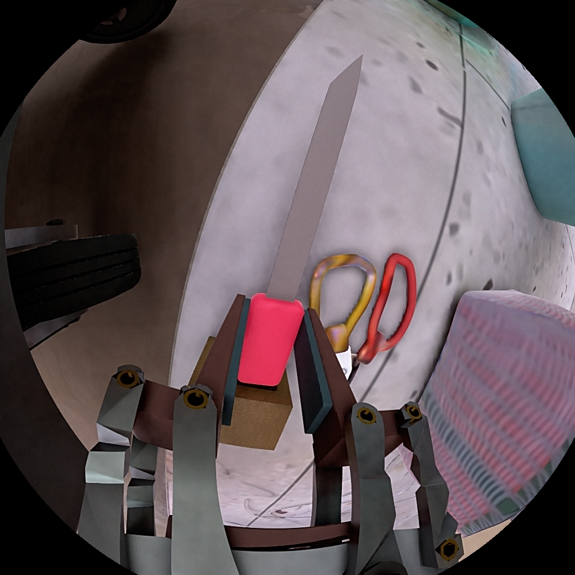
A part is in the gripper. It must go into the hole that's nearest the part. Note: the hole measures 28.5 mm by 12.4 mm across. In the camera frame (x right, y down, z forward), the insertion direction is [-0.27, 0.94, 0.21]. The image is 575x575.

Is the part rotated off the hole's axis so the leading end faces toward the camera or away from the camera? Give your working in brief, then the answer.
If it were straight, the part would be seen about 53° from end-on
It's seen about 43° from end-on
Its back end leans 53 - 43 = 10° toward the camera, so its leading end points away from the camera
Final answer: away

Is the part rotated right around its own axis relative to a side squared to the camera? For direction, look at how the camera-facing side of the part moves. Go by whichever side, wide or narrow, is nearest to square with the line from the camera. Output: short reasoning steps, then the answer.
Across its leading end, its midline runs from (238, 376) to (276, 381)
Square to the camera, that would run from (238, 374) to (275, 384)
So it's rolled about 12° right
Final answer: yes

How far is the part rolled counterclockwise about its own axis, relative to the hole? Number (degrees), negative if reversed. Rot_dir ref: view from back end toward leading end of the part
3

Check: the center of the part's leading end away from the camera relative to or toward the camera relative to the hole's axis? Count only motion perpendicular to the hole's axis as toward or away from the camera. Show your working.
Leading end at (257, 379), hole at (256, 382)
Gap along the axis ≈ 7.4 mm
Pushed straight in, it lands at (254, 388)
Its miss has a component of 6.0 px toward the camera
Scale that way ≈ 0.92 px/mm
Offset = 6.0 / 0.92 = 6.5 mm
Final answer: toward
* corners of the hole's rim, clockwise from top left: (236, 372), (276, 380), (277, 391), (234, 384)
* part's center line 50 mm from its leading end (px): (275, 313)
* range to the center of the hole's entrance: 15.3 cm
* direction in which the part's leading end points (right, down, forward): [-0.26, 0.89, 0.38]
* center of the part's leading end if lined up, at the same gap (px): (258, 373)
